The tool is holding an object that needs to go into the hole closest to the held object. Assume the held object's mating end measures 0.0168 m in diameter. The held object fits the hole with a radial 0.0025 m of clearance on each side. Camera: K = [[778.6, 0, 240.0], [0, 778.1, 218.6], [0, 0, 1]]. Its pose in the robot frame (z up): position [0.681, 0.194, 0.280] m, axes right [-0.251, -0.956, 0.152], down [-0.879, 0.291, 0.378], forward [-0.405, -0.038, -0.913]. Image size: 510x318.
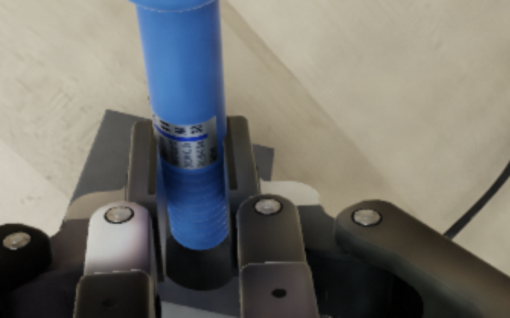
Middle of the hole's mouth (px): (198, 259)
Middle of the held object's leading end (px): (200, 224)
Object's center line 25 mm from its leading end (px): (195, 171)
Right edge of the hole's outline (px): (236, 269)
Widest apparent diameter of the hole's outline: 79 px
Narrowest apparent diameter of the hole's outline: 58 px
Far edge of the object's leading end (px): (205, 200)
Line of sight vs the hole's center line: 43°
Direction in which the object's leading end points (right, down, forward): [0.01, 0.54, 0.84]
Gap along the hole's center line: 5.6 mm
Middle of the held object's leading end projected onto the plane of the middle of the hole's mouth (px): (197, 238)
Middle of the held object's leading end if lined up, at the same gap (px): (201, 246)
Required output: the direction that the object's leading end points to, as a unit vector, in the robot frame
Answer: [-0.82, 0.11, -0.56]
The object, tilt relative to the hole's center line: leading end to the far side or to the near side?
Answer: Far side
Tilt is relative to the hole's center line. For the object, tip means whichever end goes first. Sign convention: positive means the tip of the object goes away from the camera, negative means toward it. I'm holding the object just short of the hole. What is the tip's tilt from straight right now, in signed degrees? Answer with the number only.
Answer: 14
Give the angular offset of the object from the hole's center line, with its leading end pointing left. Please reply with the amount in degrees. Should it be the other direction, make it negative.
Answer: -11
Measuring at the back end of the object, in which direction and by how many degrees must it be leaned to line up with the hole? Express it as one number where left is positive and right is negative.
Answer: -11°
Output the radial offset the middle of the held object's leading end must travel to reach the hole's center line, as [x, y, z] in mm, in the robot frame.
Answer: [-2.9, 1.3, 7.3]
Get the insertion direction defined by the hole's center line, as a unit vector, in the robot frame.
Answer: [-0.84, 0.37, -0.40]
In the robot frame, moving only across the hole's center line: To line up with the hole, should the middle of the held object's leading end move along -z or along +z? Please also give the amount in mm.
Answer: 7.3 mm +z
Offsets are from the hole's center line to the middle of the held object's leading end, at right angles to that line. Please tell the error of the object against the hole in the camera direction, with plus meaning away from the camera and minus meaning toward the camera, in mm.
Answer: +7.7 mm
